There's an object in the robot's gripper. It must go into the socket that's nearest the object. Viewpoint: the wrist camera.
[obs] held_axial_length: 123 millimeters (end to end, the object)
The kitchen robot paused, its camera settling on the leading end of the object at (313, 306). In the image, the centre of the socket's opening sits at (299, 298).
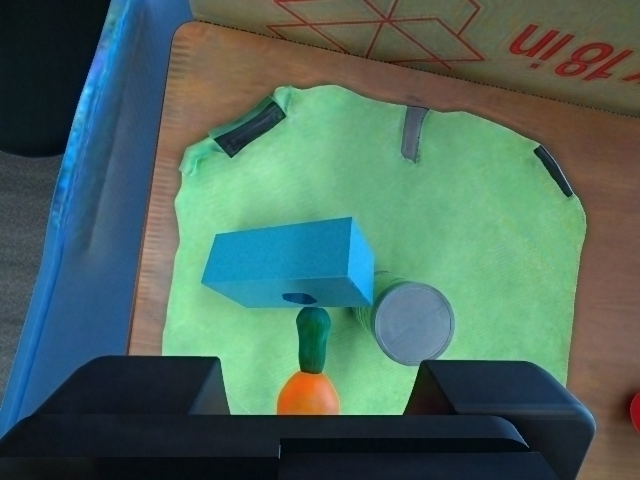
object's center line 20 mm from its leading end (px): (311, 349)
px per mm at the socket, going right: 1.9
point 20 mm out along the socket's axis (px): (293, 337)
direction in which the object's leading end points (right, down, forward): [0.05, -0.97, 0.22]
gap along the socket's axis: 6 mm
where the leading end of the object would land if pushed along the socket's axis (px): (315, 295)
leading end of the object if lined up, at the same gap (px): (297, 309)
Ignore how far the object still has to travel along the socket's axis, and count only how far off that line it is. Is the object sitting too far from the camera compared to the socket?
No
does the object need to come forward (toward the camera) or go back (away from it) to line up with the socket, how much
back, 8 mm
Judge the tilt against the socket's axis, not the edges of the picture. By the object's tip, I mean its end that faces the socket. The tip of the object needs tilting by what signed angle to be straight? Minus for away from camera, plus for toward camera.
-15°
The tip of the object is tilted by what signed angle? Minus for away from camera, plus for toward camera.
+15°
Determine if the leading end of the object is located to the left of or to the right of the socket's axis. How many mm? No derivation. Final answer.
8 mm right
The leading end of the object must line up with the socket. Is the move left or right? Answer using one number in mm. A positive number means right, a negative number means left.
-8
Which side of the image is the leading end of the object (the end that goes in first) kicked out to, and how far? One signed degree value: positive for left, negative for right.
5°
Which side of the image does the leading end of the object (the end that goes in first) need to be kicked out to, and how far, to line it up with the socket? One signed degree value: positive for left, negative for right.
-5°
